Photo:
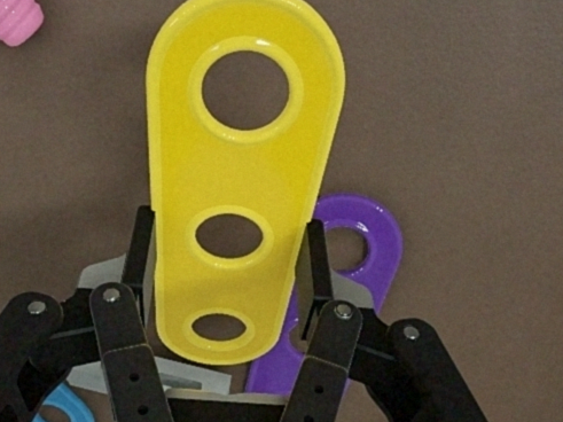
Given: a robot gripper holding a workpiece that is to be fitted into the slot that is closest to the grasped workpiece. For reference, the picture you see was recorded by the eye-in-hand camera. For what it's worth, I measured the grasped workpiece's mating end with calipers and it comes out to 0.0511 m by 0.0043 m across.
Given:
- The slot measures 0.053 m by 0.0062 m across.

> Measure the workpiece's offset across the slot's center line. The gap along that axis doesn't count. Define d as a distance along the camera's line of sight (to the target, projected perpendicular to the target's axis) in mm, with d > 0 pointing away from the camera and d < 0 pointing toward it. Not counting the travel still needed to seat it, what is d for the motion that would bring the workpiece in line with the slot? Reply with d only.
6.5
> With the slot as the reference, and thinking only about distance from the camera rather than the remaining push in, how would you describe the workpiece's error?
Closer to the camera than the target
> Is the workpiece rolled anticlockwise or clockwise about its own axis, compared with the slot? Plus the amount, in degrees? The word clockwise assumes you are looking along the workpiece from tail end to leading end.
anticlockwise, 12°
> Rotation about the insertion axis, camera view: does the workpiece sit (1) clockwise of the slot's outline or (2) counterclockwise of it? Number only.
2
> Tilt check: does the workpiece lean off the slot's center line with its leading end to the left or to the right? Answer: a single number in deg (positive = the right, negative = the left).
-3
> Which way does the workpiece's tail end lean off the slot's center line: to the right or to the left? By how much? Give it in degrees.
right, 3°
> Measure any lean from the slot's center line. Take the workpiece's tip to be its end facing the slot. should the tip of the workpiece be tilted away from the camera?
yes
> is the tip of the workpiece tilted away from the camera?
no
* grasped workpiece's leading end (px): (215, 361)
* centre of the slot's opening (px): (150, 375)
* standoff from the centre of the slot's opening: 2.81 cm
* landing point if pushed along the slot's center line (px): (213, 381)
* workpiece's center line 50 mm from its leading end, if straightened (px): (218, 313)
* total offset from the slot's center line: 3.19 cm
